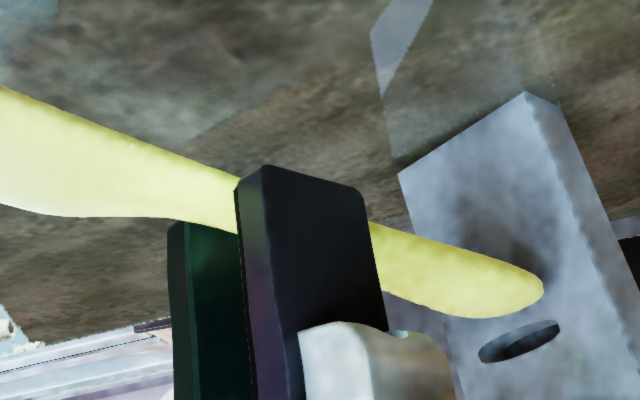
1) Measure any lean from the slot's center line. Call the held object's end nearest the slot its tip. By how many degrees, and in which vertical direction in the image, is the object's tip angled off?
7° down
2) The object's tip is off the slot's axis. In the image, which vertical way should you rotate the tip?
Up
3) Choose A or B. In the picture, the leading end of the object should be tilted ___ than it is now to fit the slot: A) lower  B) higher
B
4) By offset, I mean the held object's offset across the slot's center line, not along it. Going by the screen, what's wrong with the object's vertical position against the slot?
It's high
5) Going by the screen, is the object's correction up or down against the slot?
The correction is down on the screen.
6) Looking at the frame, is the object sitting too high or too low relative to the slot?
Too high
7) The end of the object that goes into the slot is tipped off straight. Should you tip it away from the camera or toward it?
away
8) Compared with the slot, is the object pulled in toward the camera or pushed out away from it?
Pulled in
